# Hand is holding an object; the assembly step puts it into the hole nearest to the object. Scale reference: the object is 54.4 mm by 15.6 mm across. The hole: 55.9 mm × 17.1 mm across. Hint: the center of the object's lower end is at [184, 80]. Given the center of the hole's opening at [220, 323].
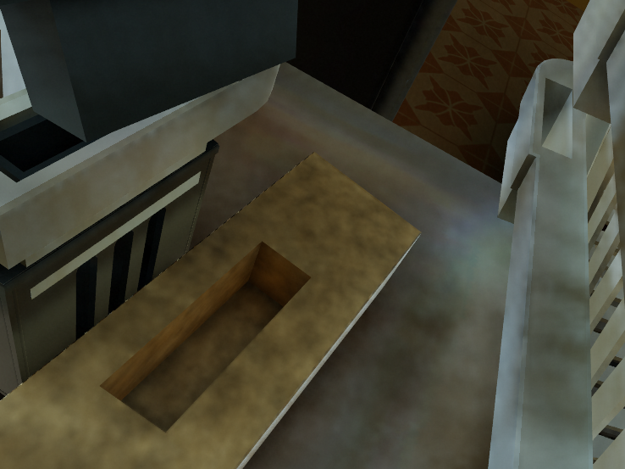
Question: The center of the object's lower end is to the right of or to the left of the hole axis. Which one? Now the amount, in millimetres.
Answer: 14.7 mm left

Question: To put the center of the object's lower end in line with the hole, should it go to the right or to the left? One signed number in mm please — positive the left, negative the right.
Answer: -14.7

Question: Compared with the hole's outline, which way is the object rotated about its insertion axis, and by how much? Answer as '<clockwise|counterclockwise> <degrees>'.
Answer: clockwise 5

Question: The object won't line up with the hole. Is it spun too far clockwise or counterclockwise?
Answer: It's spun 5° too far clockwise.

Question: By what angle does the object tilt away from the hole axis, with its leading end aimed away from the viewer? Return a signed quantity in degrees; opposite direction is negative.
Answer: -10

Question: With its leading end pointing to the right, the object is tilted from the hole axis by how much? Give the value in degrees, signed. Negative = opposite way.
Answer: 12

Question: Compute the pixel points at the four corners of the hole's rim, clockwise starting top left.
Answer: [99, 385], [262, 241], [311, 277], [165, 432]

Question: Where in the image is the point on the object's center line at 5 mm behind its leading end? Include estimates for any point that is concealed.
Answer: [181, 45]

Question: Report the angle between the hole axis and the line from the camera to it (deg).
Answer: 29

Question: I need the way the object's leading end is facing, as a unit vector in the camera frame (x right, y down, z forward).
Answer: [-0.22, 0.68, 0.70]

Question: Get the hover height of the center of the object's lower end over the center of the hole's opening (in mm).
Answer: 69.2

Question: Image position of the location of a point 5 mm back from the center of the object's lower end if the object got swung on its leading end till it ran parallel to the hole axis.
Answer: [188, 51]

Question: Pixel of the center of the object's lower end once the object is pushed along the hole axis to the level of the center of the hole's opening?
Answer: [155, 313]
